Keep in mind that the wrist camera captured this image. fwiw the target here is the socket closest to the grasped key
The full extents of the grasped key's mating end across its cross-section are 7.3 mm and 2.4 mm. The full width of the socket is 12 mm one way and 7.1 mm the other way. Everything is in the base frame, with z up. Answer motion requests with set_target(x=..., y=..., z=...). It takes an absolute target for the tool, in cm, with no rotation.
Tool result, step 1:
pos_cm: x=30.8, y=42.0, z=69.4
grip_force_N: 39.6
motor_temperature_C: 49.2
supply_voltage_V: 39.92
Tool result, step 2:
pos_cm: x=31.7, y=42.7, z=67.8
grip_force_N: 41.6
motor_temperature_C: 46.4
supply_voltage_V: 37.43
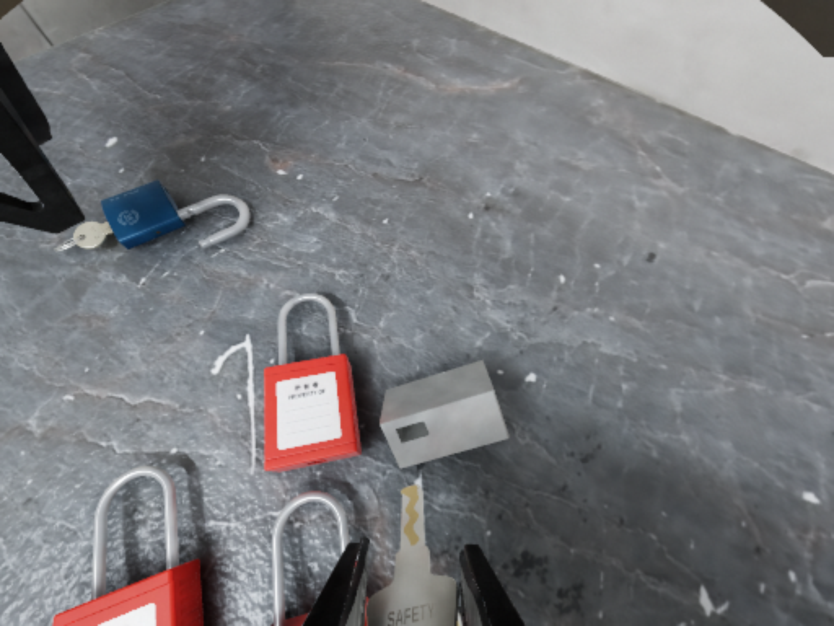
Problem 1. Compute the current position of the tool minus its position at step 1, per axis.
x=0.9, y=0.7, z=-1.6

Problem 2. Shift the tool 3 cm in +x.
set_target(x=34.7, y=42.7, z=67.8)

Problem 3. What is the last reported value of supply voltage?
37.43 V
